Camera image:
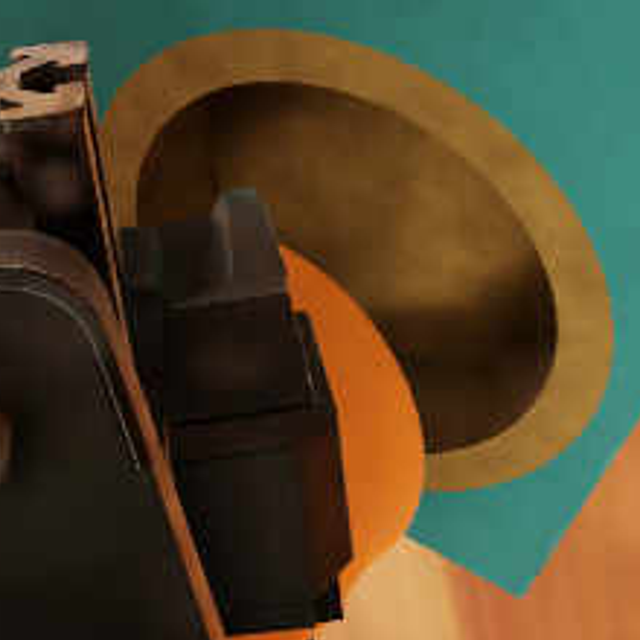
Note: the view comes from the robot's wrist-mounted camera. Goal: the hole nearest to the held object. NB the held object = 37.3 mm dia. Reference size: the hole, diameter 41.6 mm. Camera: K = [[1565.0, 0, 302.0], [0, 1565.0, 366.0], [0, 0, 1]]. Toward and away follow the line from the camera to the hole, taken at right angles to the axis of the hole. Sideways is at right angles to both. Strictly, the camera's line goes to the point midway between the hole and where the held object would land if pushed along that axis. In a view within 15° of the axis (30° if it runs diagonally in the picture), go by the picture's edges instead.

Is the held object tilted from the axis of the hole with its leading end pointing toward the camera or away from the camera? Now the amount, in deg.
7 degrees away

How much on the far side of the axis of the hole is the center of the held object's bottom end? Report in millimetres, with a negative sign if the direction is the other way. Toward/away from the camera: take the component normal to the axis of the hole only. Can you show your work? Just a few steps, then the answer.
Leading end at [254, 403], hole at [336, 282]
Gap along the axis ≈ 6.9 mm
Pushed straight in, it lands at [287, 356]
Its miss has a component of 88.3 px away from the camera
Scale that way ≈ 7.08 px/mm
Offset = 88.3 / 7.08 = 12.5 mm
So: 12.5

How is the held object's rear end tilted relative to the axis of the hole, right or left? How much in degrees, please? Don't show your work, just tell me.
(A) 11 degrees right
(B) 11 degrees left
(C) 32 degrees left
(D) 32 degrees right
B
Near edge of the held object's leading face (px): [345, 283]
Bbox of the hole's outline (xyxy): [135, 81, 555, 454]
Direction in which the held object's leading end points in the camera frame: [0.54, -0.45, 0.72]
